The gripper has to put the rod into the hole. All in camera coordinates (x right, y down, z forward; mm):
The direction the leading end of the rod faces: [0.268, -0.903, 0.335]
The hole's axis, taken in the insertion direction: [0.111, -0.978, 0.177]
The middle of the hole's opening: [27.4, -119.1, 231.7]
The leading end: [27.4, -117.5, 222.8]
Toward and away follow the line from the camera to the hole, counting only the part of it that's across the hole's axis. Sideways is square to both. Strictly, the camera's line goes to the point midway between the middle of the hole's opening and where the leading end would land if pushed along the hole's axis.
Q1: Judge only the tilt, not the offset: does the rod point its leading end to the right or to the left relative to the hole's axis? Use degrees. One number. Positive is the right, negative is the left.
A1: 8.8
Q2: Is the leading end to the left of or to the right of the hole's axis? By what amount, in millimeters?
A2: right, 1 mm
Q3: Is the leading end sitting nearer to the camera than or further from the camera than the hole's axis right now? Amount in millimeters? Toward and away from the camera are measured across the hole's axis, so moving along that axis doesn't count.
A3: nearer, 8 mm
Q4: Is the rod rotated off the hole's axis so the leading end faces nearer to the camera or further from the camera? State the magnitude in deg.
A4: further, 10.3 degrees
